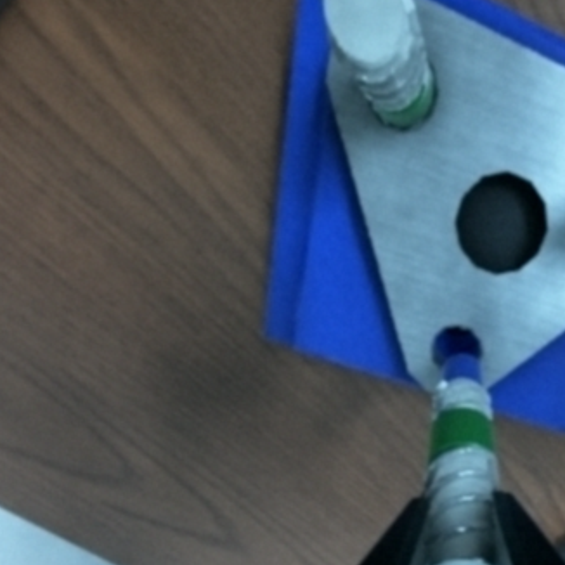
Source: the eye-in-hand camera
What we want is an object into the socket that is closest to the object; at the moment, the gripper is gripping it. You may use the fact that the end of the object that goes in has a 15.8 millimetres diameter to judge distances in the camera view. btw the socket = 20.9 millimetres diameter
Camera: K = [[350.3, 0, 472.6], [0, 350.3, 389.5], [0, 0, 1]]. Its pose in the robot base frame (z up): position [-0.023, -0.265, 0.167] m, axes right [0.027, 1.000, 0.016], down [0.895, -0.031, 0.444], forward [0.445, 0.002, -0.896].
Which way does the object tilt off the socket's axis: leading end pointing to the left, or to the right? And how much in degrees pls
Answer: 1° left

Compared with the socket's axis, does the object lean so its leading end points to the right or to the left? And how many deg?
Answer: 1° left

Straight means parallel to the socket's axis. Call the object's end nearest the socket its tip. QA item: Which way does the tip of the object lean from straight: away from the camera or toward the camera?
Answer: The tip leans 9° toward the camera.

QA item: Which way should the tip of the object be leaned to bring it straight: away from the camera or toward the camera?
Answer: The tip should be leaned 9° away from the camera.

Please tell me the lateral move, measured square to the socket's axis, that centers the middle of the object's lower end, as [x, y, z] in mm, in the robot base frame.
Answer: [-3.4, -2.4, 0.0]

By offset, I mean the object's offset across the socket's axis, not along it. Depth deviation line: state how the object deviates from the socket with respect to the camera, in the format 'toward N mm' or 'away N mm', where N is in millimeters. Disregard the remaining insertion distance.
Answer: away 3 mm

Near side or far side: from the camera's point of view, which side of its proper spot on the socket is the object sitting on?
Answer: Far side

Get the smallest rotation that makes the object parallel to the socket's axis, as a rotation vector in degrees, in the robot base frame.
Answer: [0, -9, 0]

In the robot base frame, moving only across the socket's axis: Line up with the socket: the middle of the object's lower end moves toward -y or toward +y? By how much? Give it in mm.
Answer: 2 mm -y
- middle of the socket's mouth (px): [456, 350]
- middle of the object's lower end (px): [462, 366]
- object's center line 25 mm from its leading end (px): [462, 404]
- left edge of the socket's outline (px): [430, 349]
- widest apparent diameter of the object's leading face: 34 px
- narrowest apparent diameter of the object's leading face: 29 px
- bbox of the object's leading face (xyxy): [445, 351, 479, 381]
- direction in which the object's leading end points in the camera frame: [-0.02, -0.58, 0.81]
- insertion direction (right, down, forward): [-0.02, -0.44, 0.90]
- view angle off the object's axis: 32°
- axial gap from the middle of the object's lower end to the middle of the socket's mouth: 10 mm
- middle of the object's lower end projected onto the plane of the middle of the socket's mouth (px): [462, 358]
